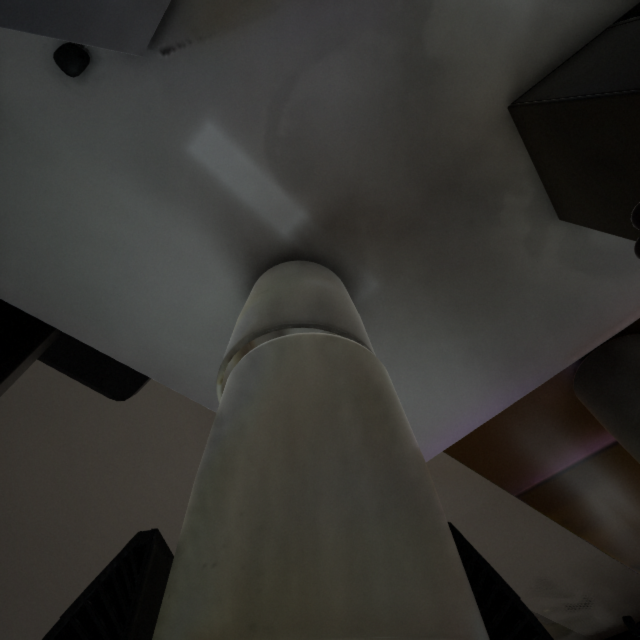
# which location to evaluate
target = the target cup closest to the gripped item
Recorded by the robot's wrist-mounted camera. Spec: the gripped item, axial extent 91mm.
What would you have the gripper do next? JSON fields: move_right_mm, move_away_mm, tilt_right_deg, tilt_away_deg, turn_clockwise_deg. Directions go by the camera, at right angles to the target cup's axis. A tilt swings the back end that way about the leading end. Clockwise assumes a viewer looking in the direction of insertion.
{"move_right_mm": -3.7, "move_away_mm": 19.3, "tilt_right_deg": 0, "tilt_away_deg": -8, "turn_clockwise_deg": 0}
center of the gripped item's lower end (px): (308, 387)
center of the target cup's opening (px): (300, 393)
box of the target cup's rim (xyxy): [221, 328, 378, 445]
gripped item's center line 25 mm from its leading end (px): (310, 439)
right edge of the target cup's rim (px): (378, 390)
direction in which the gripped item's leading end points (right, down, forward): [-0.06, -0.64, 0.77]
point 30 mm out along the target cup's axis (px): (301, 442)
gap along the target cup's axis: 17 mm
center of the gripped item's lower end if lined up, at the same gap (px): (301, 420)
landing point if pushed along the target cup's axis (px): (307, 362)
